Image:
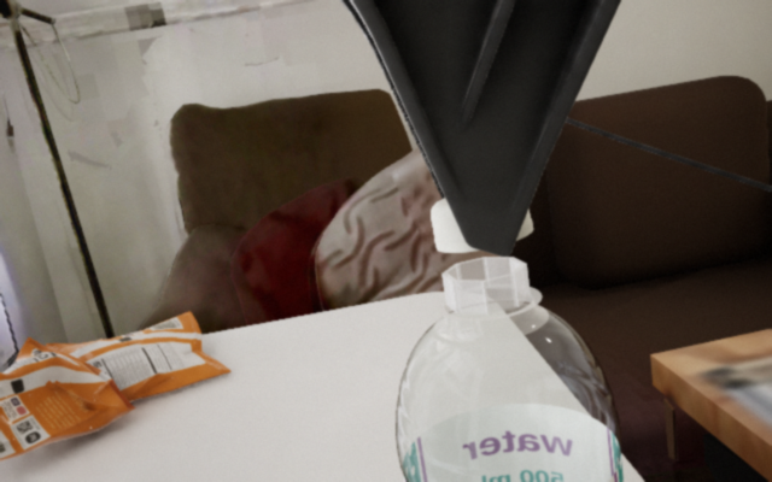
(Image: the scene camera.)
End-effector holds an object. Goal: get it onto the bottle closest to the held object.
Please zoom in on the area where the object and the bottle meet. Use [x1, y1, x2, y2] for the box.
[380, 170, 550, 340]
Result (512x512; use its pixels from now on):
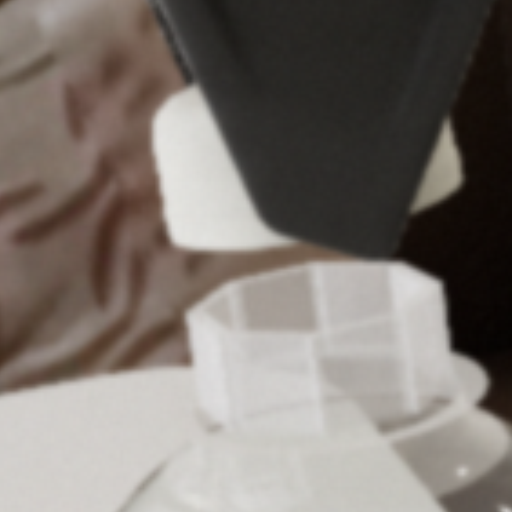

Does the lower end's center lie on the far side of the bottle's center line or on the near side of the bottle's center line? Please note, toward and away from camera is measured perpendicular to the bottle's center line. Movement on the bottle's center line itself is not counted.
Far side

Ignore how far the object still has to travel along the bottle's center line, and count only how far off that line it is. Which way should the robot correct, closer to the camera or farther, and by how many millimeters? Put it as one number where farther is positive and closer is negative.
-13.2 mm

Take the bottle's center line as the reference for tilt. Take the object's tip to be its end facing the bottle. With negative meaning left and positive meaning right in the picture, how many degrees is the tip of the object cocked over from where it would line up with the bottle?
4°

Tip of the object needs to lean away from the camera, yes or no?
Yes

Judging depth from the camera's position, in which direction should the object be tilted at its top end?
Toward the camera's position

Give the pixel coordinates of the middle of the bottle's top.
[312, 298]

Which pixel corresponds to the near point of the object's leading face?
[319, 239]

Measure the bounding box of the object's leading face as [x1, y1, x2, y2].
[171, 164, 462, 250]

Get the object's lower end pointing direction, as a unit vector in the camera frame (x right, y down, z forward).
[0.22, 0.96, 0.19]

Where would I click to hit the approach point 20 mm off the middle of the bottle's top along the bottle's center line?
[283, 86]

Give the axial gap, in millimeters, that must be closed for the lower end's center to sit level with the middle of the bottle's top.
5.2 mm

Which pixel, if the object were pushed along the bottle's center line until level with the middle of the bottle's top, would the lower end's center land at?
[321, 256]

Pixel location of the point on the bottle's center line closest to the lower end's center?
[305, 244]

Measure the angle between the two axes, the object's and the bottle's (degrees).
5
